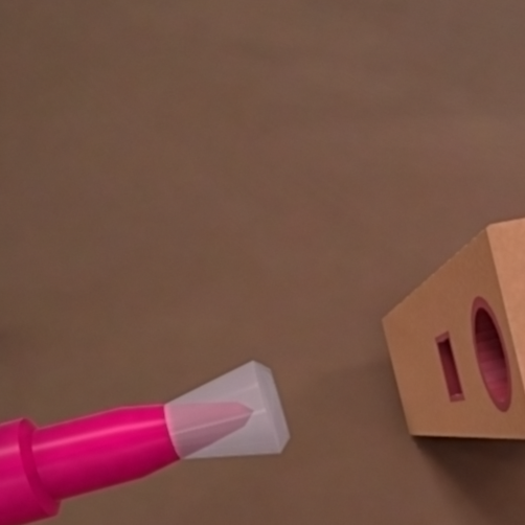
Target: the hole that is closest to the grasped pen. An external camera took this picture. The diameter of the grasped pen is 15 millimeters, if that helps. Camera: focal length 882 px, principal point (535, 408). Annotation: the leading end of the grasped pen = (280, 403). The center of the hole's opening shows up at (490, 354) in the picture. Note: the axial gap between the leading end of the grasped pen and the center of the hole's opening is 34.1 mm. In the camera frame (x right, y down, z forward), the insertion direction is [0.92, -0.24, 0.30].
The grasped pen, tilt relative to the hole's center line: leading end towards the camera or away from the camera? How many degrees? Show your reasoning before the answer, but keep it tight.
Leading end at (280, 403)
30 mm back along its center line: (76, 457)
If it were straight, that would be at (71, 451)
The difference has a component of 2.4 px away from the camera
At about 1.34 px/mm, that's 2.4 / 1.34 = 1.8 mm
Its rear end leans asin(1.8 / 30) = 3° that way, so its leading end points towards the camera
Final answer: Towards, 3 degrees
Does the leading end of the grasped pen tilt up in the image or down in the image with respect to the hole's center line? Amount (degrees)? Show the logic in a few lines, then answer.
Leading end at (280, 403)
30 mm back along its center line: (76, 457)
If it were straight, that would be at (71, 451)
The difference has a component of 7.0 px down in the image
At about 6.84 px/mm, that's 7.0 / 6.84 = 1.0 mm
Its rear end leans asin(1.0 / 30) = 2° that way, so its leading end points up in the image
Final answer: Up, 2 degrees
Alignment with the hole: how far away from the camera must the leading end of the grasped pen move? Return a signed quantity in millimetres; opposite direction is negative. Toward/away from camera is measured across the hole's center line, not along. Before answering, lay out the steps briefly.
Leading end at (280, 403), hole at (490, 354)
Gap along the axis ≈ 34.1 mm
Pushed straight in, it lands at (486, 356)
Its miss has a component of 4.6 px away from the camera
Scale that way ≈ 1.58 px/mm
Offset = 4.6 / 1.58 = 2.9 mm
Final answer: -2.9
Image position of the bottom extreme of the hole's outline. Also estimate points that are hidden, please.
(501, 401)
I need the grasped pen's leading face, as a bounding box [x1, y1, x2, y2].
[267, 360, 292, 446]
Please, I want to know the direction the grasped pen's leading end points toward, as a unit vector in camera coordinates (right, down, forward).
[0.93, -0.27, 0.24]
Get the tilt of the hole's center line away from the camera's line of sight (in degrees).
75 degrees
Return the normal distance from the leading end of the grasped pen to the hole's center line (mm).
2.9 mm
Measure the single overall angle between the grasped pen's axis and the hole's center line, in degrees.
4 degrees
